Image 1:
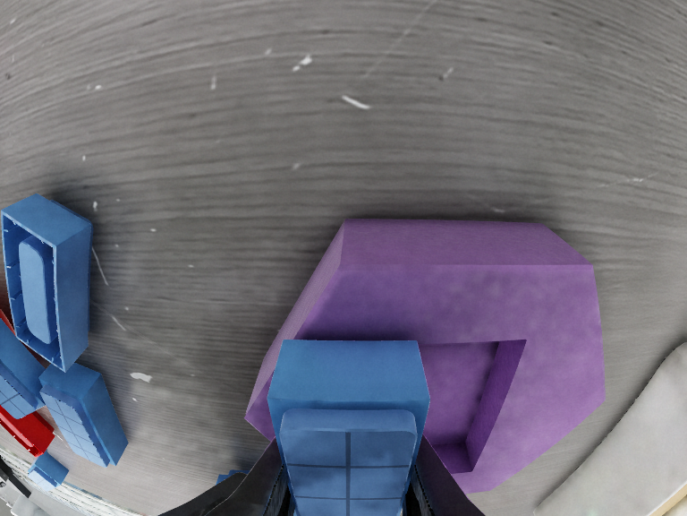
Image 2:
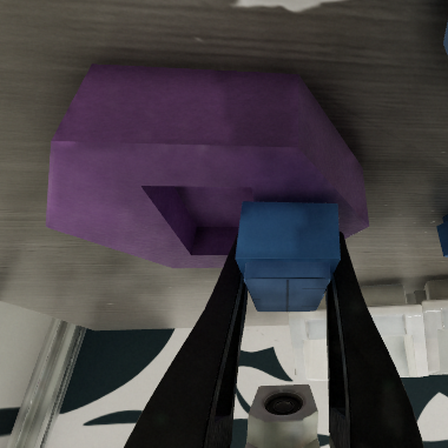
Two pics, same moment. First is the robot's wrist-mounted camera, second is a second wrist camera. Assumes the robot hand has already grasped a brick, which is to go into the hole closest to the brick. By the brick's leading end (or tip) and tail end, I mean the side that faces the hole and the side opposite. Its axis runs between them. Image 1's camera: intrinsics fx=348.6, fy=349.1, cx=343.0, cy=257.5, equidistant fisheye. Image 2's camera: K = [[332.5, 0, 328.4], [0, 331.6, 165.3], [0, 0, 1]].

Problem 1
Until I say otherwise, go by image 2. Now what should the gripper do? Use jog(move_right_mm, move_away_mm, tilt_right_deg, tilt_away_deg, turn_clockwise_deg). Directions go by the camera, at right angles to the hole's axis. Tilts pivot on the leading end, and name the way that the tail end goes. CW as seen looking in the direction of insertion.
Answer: jog(-29.6, -0.3, 1, -1, 0)
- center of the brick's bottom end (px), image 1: (349, 425)
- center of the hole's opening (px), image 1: (445, 424)
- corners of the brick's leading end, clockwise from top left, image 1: (282, 338), (417, 339), (394, 477), (304, 476)
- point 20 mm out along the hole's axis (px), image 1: (456, 479)
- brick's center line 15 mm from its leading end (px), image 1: (348, 468)
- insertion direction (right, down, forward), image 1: [0.04, -0.43, 0.90]
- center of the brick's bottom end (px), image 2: (289, 236)
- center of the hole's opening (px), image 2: (215, 227)
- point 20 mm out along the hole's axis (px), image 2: (207, 279)
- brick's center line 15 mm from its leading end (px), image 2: (288, 273)
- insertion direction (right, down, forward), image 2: [-0.04, -0.83, 0.55]
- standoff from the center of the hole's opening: 2 mm
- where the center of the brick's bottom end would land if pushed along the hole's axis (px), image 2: (289, 231)
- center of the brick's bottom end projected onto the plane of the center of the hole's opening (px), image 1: (349, 419)
